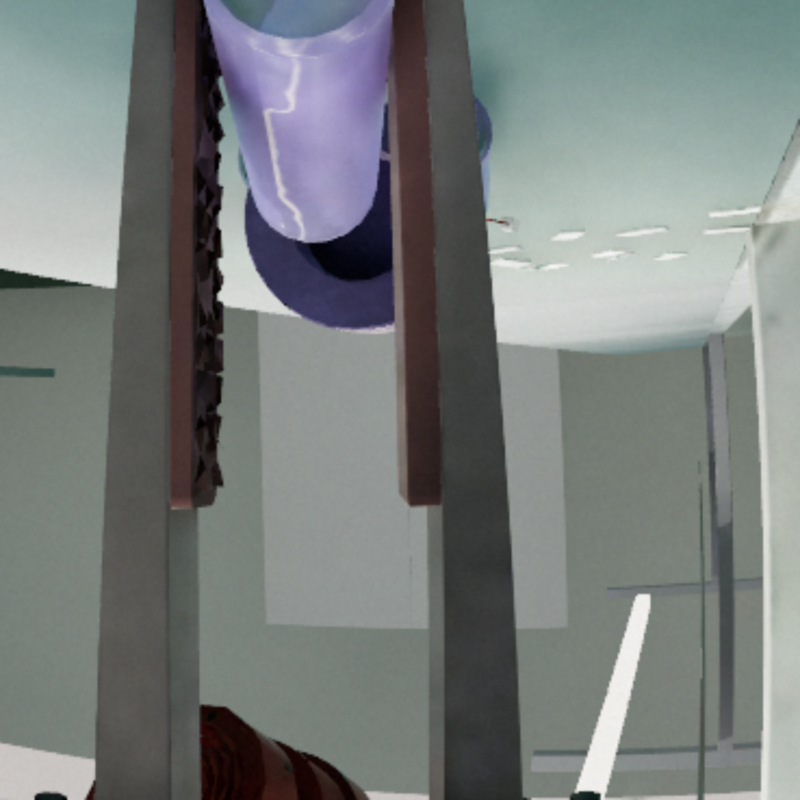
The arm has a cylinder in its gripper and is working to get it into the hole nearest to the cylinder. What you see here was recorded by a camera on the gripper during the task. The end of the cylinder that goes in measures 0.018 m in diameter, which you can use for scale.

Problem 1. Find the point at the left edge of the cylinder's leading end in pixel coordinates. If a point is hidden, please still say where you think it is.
(251, 182)

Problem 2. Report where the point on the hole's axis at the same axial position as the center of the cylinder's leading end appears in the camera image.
(315, 186)

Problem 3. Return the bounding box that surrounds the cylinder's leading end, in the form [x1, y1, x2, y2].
[252, 125, 376, 243]

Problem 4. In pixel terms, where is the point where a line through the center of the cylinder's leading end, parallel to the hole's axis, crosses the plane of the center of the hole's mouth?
(354, 210)

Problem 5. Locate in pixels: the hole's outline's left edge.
(288, 216)

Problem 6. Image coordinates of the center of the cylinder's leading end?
(314, 183)

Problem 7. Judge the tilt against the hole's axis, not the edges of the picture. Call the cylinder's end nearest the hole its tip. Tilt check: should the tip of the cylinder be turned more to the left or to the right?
right

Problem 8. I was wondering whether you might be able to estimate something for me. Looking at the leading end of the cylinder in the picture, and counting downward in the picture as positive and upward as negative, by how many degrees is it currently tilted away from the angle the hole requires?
+7.8°

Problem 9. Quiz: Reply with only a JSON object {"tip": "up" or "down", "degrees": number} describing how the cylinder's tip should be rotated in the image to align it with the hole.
{"tip": "up", "degrees": 7.8}

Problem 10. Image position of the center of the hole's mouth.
(355, 213)

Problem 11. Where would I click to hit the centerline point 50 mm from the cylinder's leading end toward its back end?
(304, 37)

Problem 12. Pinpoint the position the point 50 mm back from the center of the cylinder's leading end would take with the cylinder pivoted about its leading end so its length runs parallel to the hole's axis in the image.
(196, 103)

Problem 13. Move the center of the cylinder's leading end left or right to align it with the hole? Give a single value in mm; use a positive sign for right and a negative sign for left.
0
